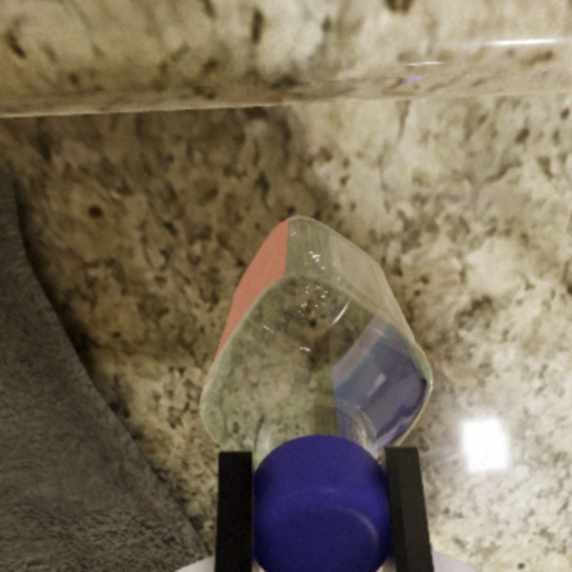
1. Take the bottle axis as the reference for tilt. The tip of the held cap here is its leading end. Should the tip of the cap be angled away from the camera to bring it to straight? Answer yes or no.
yes
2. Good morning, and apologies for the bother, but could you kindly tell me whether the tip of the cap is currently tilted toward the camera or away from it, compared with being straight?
Toward
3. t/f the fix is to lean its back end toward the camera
true
